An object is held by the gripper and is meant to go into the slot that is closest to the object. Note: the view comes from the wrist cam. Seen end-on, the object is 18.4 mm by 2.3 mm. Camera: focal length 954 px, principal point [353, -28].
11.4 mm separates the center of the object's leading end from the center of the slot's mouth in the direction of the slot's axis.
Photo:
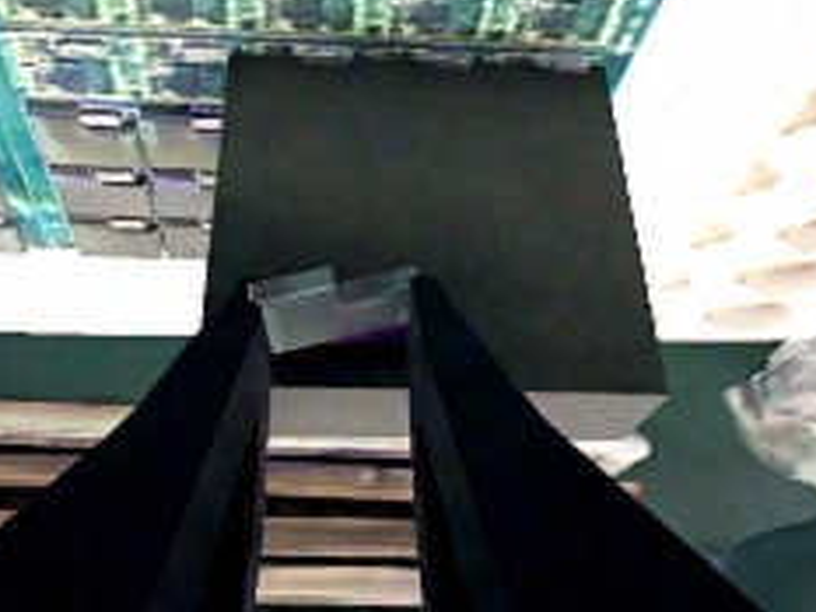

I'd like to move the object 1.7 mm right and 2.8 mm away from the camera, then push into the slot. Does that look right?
No. Tilt the object's back end 3° right and 4° away from the camera, pivoting on its leading end. Turn it 13° clockwise, as seen from its back end. Then make that move, and slide it straight in.

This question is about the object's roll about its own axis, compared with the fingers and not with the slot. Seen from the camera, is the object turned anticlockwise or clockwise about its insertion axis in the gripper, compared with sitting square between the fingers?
Anticlockwise

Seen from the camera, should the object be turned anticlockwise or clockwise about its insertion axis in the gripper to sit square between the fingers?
Clockwise
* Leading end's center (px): [339, 329]
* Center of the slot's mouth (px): [351, 339]
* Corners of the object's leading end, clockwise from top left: [263, 336], [410, 303], [415, 321], [266, 356]
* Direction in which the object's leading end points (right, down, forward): [0.00, 0.58, 0.81]
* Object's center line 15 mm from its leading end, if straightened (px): [345, 283]
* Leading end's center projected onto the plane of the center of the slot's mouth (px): [335, 358]
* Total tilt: 5°
